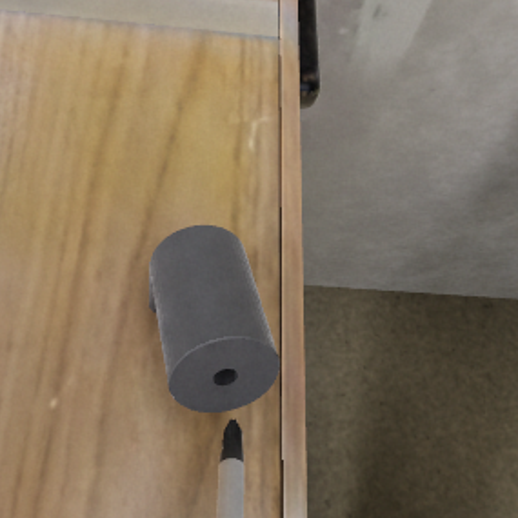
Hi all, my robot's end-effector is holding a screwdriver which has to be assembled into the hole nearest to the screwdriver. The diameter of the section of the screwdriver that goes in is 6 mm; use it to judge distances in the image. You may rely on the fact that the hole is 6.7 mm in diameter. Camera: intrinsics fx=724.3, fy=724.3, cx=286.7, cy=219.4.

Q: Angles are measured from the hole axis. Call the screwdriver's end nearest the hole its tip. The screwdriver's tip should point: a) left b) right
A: a
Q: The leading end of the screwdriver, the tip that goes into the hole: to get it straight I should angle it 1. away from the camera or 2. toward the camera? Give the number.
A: 2
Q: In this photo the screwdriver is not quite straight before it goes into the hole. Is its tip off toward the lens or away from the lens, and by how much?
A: Away from the lens, 7°
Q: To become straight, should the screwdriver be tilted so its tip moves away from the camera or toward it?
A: It should be tilted so its tip moves toward the camera.
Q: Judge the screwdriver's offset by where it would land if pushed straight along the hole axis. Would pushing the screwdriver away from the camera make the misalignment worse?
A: Yes
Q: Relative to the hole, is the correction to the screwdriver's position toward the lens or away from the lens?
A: Toward the lens
